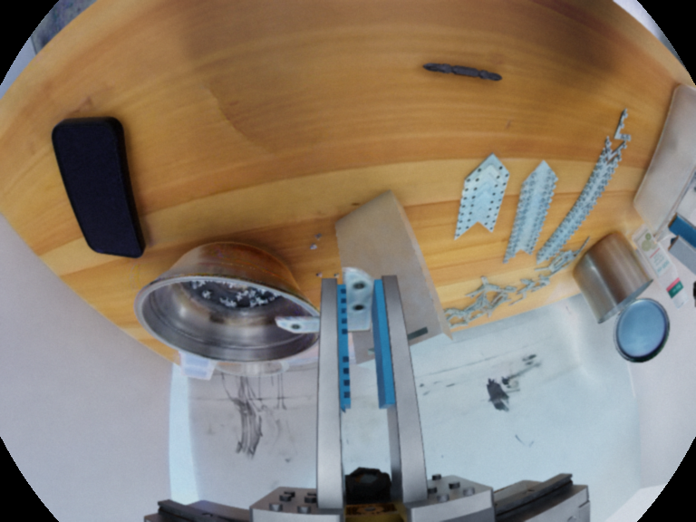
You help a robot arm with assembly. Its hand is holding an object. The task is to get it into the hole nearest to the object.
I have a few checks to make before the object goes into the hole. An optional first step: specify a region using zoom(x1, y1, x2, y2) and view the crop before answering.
zoom(260, 210, 500, 450)
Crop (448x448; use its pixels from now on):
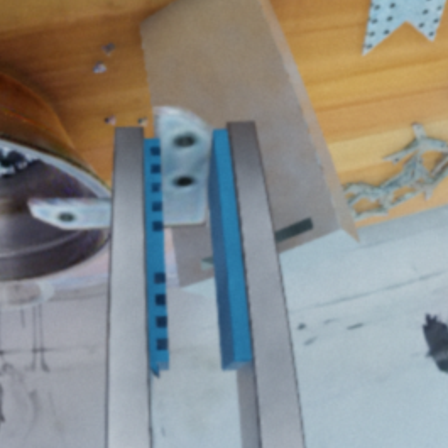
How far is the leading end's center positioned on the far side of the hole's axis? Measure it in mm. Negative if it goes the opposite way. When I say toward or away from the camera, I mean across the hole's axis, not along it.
-2.2
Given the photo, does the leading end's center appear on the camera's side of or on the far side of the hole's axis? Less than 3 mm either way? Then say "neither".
neither
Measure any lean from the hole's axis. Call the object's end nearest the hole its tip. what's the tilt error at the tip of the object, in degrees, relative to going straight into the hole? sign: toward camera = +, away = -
+13.1°
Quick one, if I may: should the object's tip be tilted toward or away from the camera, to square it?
Away
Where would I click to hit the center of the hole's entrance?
(254, 245)
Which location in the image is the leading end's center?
(207, 223)
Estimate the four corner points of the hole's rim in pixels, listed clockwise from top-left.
(200, 260), (310, 217), (313, 228), (202, 270)
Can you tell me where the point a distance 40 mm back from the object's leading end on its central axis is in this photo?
(86, 164)
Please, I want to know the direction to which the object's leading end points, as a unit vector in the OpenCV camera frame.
[0.72, 0.47, 0.52]
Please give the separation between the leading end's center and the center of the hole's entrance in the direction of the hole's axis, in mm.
33.6 mm
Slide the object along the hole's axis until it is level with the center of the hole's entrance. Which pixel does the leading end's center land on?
(259, 249)
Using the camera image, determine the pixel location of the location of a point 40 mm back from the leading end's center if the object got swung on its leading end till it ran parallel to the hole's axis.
(110, 172)
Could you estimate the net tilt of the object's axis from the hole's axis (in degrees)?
13.2 degrees
